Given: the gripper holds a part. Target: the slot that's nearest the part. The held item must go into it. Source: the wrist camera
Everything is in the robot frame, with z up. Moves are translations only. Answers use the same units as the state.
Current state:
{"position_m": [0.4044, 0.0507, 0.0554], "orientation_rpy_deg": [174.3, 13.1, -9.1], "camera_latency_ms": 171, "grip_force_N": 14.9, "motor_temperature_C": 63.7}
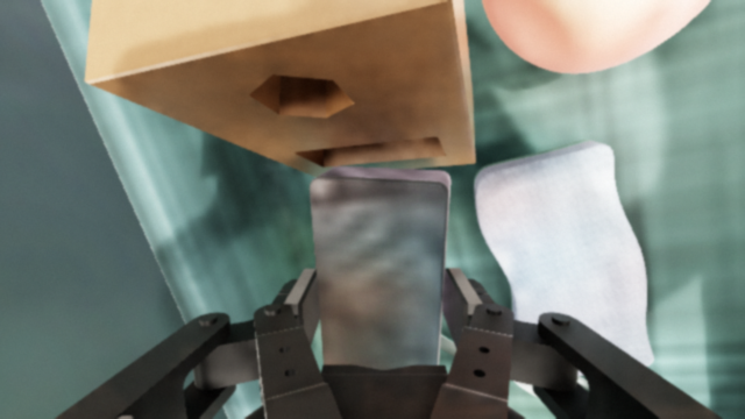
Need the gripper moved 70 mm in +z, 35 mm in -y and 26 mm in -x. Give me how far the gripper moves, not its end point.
[-0.0260, -0.0350, 0.0700]
